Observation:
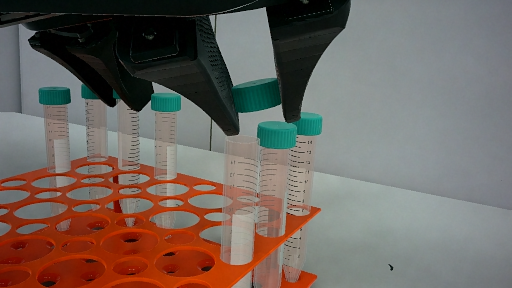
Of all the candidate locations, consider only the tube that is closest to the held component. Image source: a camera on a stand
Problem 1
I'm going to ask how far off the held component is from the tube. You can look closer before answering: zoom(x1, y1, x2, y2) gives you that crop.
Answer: zoom(210, 60, 320, 170)
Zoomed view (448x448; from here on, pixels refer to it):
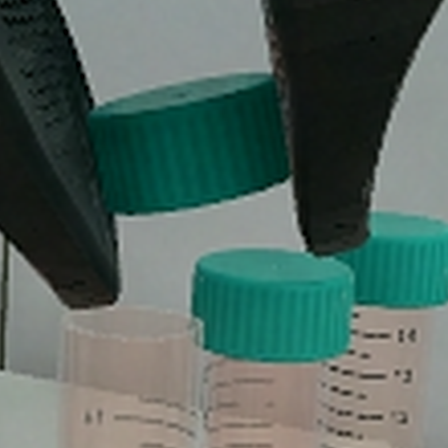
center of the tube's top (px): (132, 321)
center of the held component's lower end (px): (201, 189)
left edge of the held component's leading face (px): (103, 209)
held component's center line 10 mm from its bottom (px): (183, 98)
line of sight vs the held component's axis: 81°
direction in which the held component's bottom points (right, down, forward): [0.20, 0.95, 0.24]
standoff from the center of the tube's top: 17.8 mm
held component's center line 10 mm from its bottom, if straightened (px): (206, 96)
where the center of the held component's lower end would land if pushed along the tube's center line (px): (193, 349)
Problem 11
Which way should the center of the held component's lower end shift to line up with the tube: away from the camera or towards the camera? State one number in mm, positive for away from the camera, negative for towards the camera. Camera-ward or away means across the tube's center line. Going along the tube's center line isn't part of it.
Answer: 11.9
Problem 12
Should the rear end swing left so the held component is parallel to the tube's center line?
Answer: no
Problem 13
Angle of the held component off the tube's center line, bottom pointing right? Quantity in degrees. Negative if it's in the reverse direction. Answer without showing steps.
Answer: 14
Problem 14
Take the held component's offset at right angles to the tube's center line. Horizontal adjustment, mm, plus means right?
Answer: -7.0 mm
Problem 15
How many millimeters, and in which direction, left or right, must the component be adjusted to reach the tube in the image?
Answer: 7.0 mm, left
